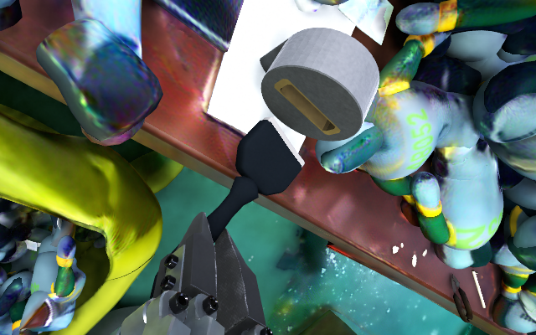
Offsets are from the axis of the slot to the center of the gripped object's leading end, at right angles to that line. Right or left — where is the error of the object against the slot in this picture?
Left

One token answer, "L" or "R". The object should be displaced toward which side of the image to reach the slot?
R

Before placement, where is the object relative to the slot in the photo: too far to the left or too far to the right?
It's too far to the left.

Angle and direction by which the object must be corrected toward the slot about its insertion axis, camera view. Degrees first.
9° counterclockwise

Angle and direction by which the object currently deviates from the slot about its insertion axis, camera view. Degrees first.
9° clockwise

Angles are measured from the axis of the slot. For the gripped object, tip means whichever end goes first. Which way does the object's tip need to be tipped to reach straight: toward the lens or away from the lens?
Toward the lens, by 2°.

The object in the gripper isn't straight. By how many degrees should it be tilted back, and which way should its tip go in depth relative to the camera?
2°, tip toward the camera

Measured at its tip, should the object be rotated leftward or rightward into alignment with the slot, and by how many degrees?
Leftward, 12°

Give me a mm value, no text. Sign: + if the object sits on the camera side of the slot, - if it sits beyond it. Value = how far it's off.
-5.2

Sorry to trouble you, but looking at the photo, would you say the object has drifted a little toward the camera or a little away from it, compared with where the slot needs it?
away
